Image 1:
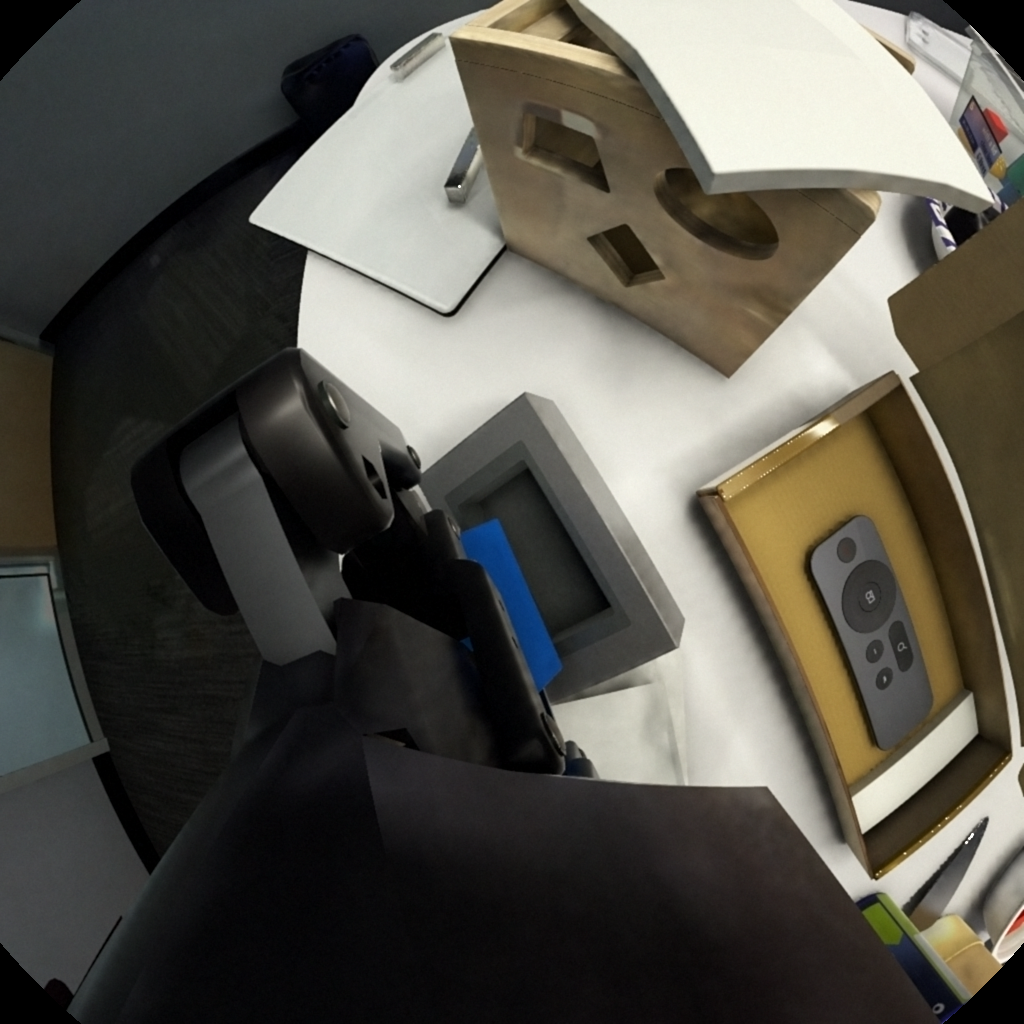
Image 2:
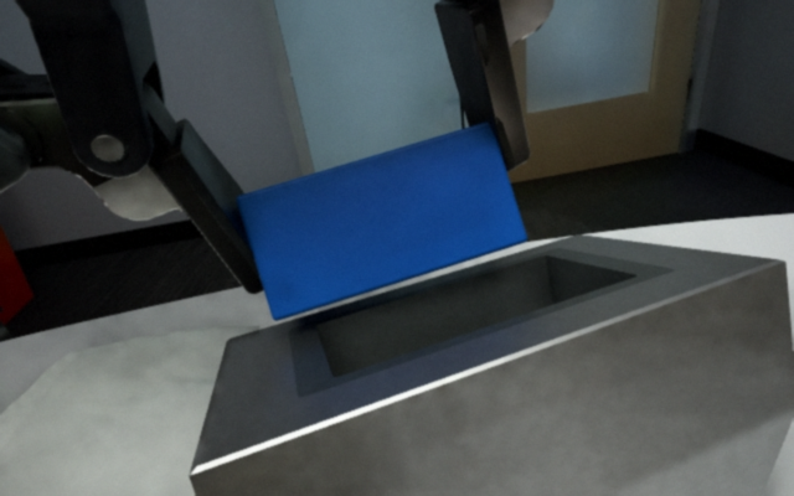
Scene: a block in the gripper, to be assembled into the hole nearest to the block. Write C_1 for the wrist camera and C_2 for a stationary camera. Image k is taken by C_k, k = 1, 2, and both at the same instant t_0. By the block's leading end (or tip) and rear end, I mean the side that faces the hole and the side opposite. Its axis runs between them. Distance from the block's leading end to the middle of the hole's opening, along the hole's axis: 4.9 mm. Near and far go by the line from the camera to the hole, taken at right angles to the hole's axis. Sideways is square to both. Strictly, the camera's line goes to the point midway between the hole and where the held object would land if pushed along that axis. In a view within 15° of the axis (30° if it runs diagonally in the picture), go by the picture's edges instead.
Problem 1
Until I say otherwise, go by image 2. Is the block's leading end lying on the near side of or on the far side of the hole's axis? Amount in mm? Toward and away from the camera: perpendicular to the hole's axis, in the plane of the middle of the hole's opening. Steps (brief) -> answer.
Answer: Image 2: leading end at (399, 278), hole at (463, 302)
Image 1: leading end at (502, 602), hole at (532, 557)
Let g be the gap along the axis, d the offset away from image 2's camera, and s the offset to the right in image 2
s ≈ -13.3 mm
In image 2 it looks 8.9 mm out along the axis: 0.95 g + 0.31 d + 0.02 s = 8.9
In image 1 it looks 17.7 mm out along the axis: 0.43 g + 0.88 d - 0.22 s = 17.7
Solving: g = 5.0 mm, d = 14.4 mm
Answer: 14.4 mm to the far side
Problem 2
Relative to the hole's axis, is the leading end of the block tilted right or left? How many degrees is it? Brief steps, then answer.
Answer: Leading end at (399, 278)
20 mm back along its center line: (375, 201)
If it were straight, that would be at (381, 200)
The difference has a component of 6.7 px left
At about 4.06 px/mm, that's 6.7 / 4.06 = 1.7 mm
Its rear end leans asin(1.7 / 20) = 5° that way, so its leading end points right
Answer: 5° right
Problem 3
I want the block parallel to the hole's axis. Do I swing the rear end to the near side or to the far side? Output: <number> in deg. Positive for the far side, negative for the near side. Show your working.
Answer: If it were straight, the block would be seen about 76° from end-on
It's seen about 86° from end-on
Its rear end leans 86 - 76 = 10° to the far side, so its leading end points to the near side
Answer: -10
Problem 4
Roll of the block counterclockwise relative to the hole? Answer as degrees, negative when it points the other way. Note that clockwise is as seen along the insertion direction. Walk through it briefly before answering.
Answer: Across its leading end, its midline runs from (285, 314) to (510, 243)
Matched to the hole, that would run from (283, 316) to (503, 244)
So it's rolled about 10° clockwise
Answer: -10
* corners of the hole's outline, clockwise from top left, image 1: (456, 506), (523, 458), (615, 613), (540, 650)
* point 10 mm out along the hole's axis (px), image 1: (521, 563)
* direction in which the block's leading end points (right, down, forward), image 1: [0.53, -0.23, 0.81]
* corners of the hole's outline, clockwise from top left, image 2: (314, 325), (544, 255), (639, 275), (333, 378)
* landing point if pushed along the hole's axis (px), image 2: (404, 296)
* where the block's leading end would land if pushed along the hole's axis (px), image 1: (507, 599)
